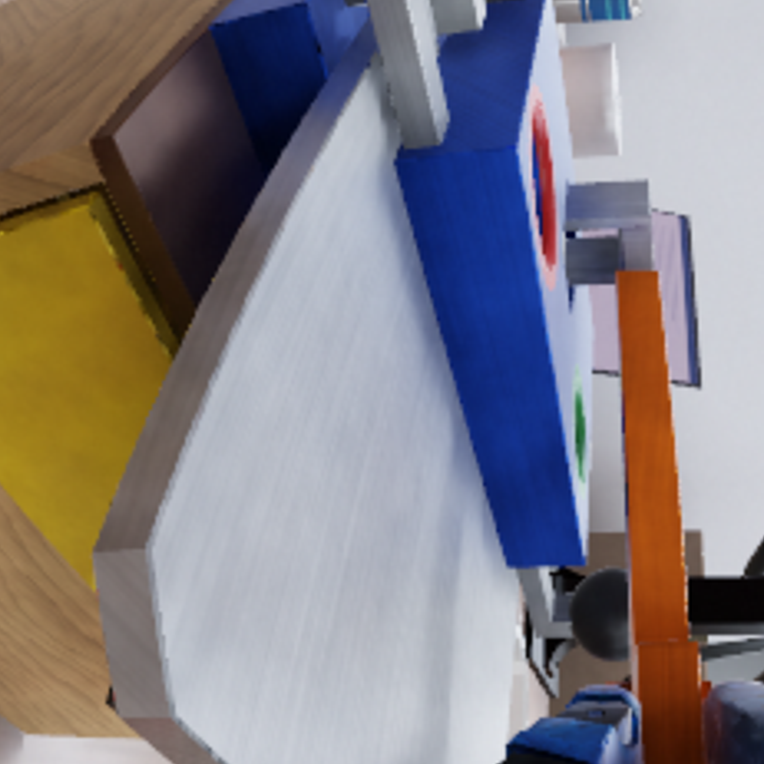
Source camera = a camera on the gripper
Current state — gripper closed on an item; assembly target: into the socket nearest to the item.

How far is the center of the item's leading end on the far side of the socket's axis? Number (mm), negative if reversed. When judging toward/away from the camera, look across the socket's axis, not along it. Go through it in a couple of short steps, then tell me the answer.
Leading end at (636, 277), socket at (589, 252)
Gap along the axis ≈ 5.2 mm
Pushed straight in, it lands at (636, 262)
Its miss has a component of 8.8 px further from the camera
Scale that way ≈ 4.17 px/mm
Offset = 8.8 / 4.17 = 2.1 mm
So: +2.1
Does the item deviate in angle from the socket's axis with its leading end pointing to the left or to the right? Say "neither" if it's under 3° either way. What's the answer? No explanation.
neither
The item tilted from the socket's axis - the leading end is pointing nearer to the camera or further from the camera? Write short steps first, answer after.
If it were straight, the item would be seen about 36° from end-on
It's seen about 48° from end-on
Its back end leans 48 - 36 = 12° further from the camera, so its leading end points nearer to the camera
So: nearer
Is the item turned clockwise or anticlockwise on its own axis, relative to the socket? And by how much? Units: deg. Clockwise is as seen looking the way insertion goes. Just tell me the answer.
4° clockwise
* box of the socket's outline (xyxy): [557, 230, 621, 274]
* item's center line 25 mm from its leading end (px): (643, 384)
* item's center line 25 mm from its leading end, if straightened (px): (638, 364)
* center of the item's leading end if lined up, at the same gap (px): (589, 268)
